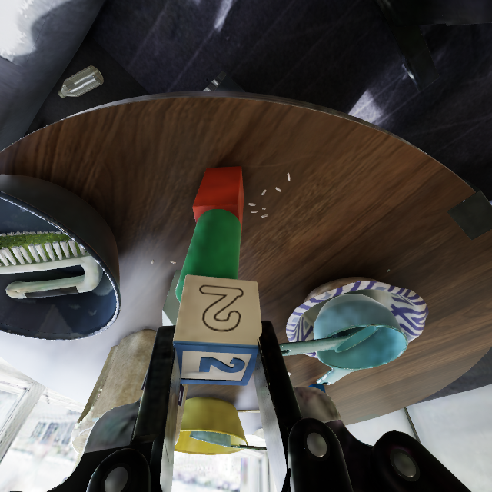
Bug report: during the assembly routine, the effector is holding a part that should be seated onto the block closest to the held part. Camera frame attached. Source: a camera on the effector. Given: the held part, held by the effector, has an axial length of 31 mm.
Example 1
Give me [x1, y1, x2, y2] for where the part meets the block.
[140, 230, 290, 380]
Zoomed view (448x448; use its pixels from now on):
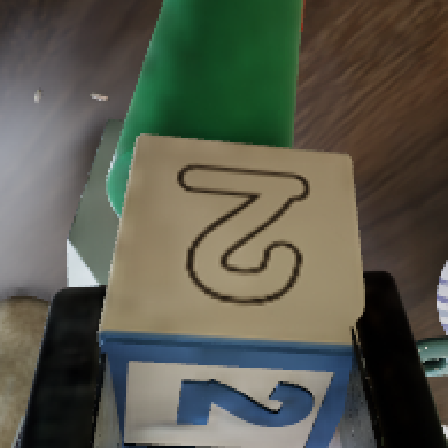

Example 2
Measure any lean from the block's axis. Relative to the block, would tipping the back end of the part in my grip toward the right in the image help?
No

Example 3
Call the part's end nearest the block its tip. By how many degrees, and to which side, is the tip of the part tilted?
3.8° to the left

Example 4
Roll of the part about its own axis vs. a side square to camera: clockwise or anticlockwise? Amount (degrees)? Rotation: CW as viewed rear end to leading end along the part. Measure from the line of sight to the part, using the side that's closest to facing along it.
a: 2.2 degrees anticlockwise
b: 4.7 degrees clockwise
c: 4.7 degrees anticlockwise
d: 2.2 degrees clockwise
b
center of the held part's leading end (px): (234, 208)
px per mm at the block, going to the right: 6.4

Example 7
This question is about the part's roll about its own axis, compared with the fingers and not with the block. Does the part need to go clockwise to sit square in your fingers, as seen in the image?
No

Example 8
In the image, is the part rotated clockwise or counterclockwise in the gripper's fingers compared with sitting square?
clockwise
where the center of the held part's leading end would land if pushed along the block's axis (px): (236, 196)

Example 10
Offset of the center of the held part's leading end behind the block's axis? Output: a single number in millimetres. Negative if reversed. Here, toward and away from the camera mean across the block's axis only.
-3.2

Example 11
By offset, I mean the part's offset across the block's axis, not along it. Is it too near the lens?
Yes
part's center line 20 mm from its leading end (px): (228, 328)
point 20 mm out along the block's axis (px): (175, 318)
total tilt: 3.8 degrees
